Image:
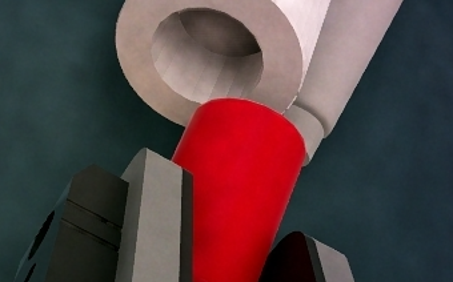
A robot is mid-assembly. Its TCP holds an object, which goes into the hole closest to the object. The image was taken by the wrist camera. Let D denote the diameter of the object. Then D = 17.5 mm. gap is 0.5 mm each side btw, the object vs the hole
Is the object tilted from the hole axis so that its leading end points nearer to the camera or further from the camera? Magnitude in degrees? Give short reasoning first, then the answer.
Leading end at (250, 131)
20 mm back along its center line: (201, 247)
If it were straight, that would be at (213, 227)
The difference has a component of 27.9 px further from the camera
At about 4.85 px/mm, that's 27.9 / 4.85 = 5.8 mm
Its rear end leans asin(5.8 / 20) = 17° that way, so its leading end points nearer to the camera
So: Nearer, 17°

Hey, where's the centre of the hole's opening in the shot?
(206, 58)

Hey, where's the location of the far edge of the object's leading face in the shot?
(236, 158)

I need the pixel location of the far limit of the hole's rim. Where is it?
(189, 100)

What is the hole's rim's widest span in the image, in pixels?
115 px

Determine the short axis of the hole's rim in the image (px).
93 px

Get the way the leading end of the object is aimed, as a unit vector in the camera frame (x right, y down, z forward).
[0.40, -0.83, 0.39]

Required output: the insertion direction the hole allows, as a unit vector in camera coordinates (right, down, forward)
[0.35, -0.69, 0.64]

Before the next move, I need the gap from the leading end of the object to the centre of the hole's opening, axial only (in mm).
13.3 mm

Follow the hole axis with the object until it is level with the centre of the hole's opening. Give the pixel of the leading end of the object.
(270, 79)

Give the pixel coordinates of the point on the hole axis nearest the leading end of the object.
(181, 109)

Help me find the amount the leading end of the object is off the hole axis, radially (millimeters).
10.7 mm
